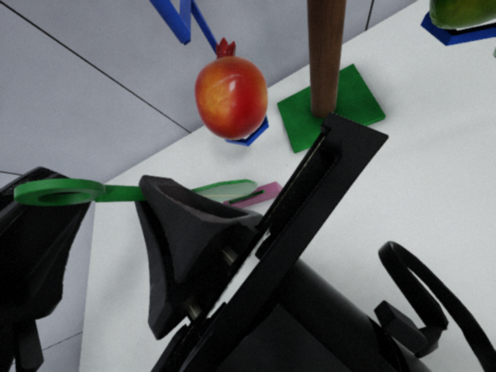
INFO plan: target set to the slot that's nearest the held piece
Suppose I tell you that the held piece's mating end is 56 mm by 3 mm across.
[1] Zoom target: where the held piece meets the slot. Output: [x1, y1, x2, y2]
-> [50, 30, 310, 290]
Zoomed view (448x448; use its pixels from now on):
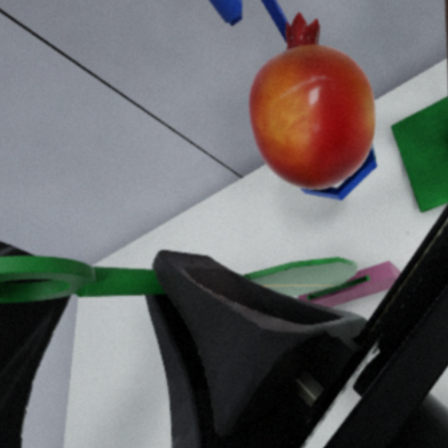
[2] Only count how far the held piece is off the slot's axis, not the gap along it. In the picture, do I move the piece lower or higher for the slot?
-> Move it lower in the picture.
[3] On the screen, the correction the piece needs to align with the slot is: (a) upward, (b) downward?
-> (b) downward
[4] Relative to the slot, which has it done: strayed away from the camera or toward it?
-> toward
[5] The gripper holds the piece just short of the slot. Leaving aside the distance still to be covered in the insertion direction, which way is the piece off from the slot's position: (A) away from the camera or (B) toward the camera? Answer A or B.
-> B
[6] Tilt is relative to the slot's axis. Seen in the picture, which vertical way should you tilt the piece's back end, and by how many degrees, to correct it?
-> Up, 9.0°
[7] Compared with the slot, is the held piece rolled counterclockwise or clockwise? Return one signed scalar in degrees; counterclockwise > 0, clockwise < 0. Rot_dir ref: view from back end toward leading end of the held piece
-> 0.9
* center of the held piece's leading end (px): x=340, y=283
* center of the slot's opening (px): x=336, y=288
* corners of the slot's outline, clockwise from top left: x=308, y=294, x=366, y=275, x=367, y=280, x=309, y=299
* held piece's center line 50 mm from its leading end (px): x=308, y=283
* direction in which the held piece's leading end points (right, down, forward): [0.43, 0.05, 0.90]
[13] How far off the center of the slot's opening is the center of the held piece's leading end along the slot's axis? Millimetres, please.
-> Can't tell exactly from this far: roughly 0 to 15 mm. A closer look would settle it.
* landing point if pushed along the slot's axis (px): x=342, y=284
